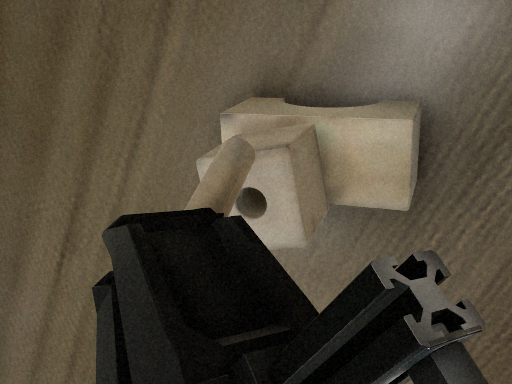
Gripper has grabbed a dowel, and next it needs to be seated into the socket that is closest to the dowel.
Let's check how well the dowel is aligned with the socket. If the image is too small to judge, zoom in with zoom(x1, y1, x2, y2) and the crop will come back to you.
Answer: zoom(120, 30, 350, 260)
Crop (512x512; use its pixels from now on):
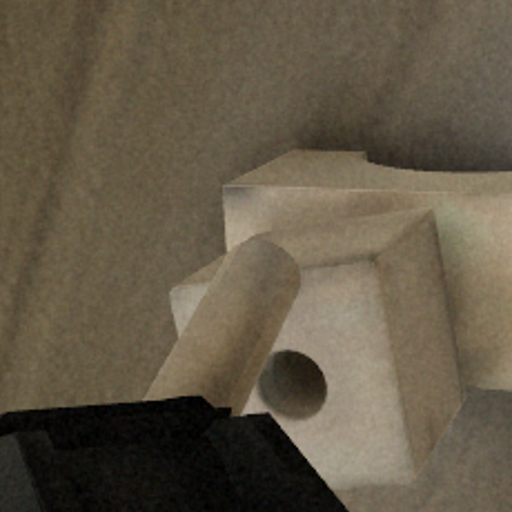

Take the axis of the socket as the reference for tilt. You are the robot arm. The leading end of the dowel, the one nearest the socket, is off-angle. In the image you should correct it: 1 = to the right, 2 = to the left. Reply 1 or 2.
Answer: 1

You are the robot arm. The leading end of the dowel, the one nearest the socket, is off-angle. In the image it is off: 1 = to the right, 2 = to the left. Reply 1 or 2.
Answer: 2

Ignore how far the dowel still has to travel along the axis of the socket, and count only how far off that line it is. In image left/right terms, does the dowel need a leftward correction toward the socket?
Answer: Yes

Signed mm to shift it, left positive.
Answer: 1 mm

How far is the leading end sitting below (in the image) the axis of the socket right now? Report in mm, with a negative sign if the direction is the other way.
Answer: -18

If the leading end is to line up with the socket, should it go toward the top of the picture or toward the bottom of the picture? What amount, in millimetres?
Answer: down, 18 mm

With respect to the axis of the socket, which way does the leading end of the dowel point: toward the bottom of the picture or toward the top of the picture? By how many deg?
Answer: up, 16.2°

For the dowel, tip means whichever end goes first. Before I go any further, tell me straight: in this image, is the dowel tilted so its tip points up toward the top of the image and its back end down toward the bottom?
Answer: Yes
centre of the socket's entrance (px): x=290, y=386
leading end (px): x=263, y=272
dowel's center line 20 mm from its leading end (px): x=209, y=375
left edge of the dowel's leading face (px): x=225, y=270
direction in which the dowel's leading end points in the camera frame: [0.25, -0.59, 0.77]
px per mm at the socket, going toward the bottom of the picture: 7.2
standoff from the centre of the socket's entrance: 11 mm
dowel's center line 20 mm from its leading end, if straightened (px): x=189, y=325
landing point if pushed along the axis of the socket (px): x=295, y=249
